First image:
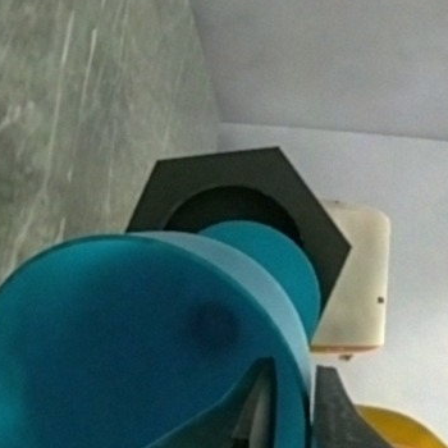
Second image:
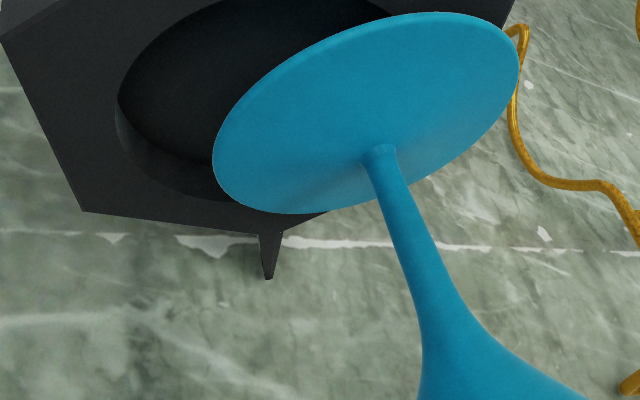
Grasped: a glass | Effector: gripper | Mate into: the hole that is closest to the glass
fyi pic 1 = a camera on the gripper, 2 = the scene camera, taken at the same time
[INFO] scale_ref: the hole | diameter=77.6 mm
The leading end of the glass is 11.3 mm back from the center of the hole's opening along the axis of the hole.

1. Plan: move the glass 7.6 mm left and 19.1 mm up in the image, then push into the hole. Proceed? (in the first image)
No. Tilt the glass's back end 5° right and 6° up in the image, pivoting on its leading end. Then make that move, and slide it straight in.
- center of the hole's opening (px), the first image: (227,260)
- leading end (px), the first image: (240,300)
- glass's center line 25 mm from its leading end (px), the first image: (231,309)
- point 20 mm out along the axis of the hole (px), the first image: (222,260)
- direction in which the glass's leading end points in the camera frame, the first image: [0.01, -0.06, 1.00]
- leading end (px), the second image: (366,128)
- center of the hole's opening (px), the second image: (276,117)
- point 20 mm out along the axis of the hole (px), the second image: (292,181)
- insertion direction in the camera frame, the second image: [-0.22, -0.83, 0.51]
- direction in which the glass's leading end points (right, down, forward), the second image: [-0.30, -0.86, 0.41]
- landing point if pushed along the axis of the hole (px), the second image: (354,95)
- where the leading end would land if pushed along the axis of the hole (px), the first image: (242,298)
